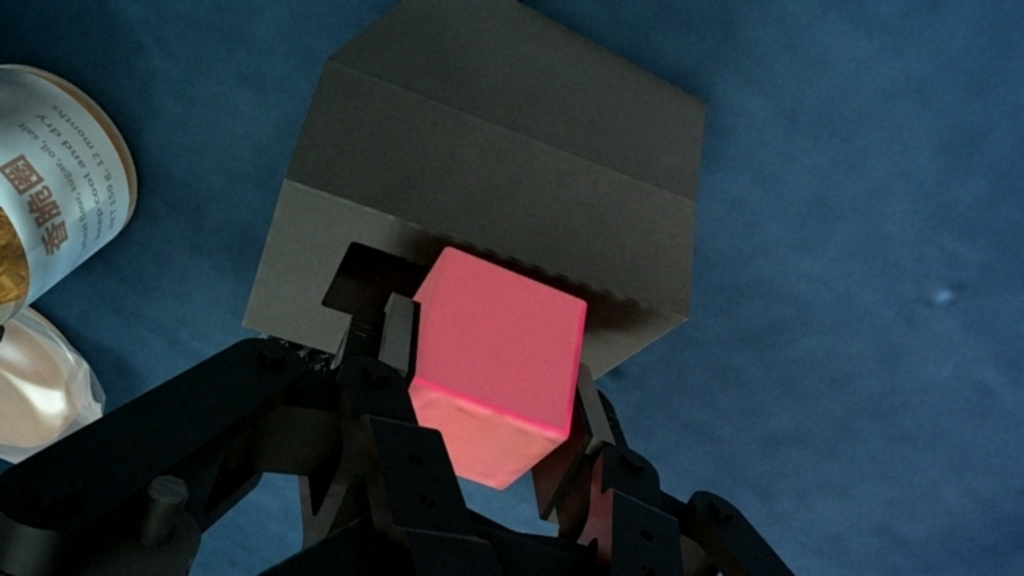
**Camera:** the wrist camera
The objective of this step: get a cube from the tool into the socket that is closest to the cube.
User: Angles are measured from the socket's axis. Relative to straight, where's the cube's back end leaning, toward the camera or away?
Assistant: It's leaning toward the camera.
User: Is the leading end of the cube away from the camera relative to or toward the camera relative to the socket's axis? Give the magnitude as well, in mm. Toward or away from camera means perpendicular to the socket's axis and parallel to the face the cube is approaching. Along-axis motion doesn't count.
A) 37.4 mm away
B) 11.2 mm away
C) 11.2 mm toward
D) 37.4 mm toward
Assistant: C
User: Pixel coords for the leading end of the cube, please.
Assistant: (489, 309)
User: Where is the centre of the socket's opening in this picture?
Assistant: (410, 299)
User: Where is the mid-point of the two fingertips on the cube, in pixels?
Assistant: (474, 374)
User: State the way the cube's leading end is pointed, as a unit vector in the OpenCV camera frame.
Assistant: [0.16, -0.79, 0.59]
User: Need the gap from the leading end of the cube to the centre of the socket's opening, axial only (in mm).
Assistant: 3.6
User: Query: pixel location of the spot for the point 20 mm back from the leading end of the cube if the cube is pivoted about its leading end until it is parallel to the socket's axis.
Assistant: (475, 385)
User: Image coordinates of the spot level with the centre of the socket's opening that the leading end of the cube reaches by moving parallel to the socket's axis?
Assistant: (492, 296)
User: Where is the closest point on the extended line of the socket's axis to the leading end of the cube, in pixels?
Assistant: (407, 312)
